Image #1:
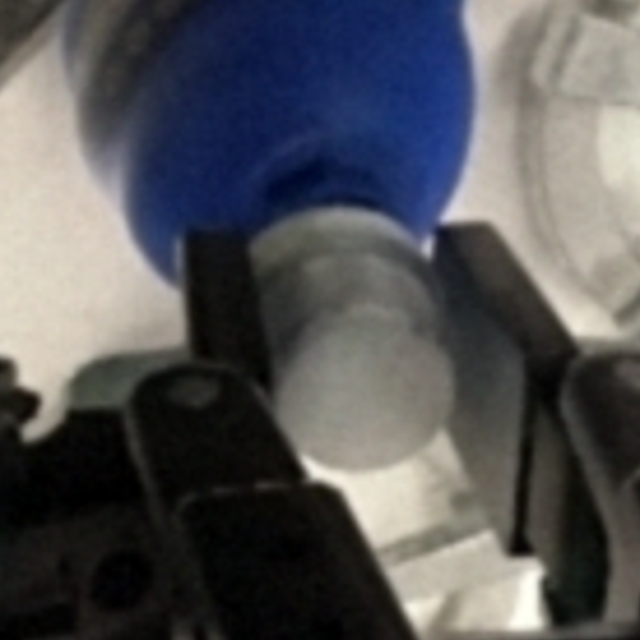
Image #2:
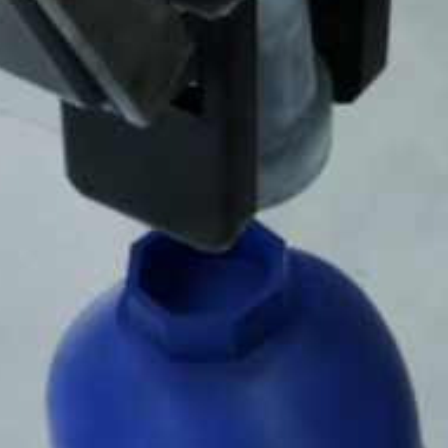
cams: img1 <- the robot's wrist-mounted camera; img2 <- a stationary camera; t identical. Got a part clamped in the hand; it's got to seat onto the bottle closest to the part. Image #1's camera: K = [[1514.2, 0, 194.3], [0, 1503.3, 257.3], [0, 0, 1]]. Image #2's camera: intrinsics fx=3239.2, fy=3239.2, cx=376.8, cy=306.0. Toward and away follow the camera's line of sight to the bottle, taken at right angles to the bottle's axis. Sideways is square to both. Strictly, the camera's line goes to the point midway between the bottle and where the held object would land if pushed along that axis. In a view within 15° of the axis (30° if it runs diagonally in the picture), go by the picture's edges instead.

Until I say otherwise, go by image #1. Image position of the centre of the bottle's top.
(332, 249)
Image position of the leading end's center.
(330, 301)
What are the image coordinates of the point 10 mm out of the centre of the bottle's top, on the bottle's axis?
(349, 287)
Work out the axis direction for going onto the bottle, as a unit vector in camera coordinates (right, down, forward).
[-0.13, -0.48, 0.87]
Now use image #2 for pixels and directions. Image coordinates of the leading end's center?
(223, 143)
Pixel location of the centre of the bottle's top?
(205, 264)
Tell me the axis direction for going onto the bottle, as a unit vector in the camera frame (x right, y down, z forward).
[0.08, 0.69, 0.72]
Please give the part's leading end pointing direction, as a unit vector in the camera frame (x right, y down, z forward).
[-0.02, 0.69, 0.73]
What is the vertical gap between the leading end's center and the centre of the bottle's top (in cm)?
1.7 cm
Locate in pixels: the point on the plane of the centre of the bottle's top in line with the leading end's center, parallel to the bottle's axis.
(240, 249)
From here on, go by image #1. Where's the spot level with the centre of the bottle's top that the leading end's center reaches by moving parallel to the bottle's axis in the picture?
(302, 233)
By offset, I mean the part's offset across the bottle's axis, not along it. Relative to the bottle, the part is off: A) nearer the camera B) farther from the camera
A
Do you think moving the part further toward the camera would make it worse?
Yes
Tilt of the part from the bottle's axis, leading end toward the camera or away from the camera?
Away
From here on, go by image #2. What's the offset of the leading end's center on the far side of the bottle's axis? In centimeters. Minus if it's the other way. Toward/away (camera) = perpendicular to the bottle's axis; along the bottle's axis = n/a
+0.2
